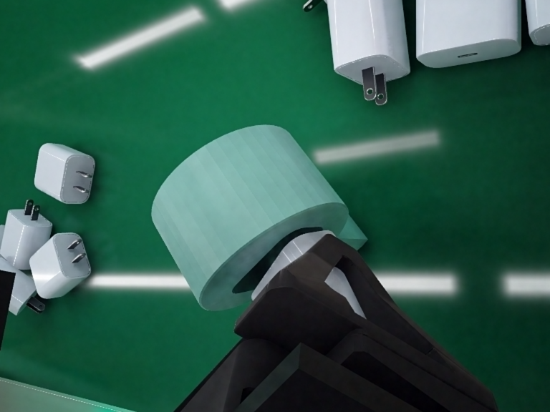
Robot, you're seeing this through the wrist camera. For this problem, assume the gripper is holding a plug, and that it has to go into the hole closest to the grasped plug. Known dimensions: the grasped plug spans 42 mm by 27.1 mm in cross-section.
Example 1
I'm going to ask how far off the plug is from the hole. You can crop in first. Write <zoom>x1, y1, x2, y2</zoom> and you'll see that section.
<zoom>160, 150, 370, 360</zoom>
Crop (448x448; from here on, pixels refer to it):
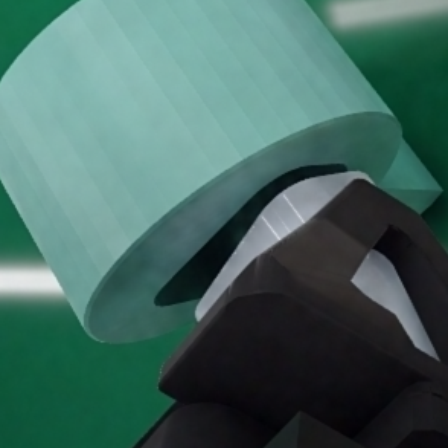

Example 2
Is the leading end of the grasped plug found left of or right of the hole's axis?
right

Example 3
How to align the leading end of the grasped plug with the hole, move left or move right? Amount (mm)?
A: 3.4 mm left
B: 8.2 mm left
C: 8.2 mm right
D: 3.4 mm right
A

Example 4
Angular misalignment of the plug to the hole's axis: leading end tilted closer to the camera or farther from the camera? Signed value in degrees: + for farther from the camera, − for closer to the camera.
+6

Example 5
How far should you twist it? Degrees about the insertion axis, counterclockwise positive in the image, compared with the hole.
-11

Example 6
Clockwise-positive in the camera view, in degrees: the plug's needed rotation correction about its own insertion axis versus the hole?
11°
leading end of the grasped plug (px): (278, 245)
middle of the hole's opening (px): (251, 236)
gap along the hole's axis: 4.7 mm
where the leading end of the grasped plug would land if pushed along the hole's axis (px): (265, 226)
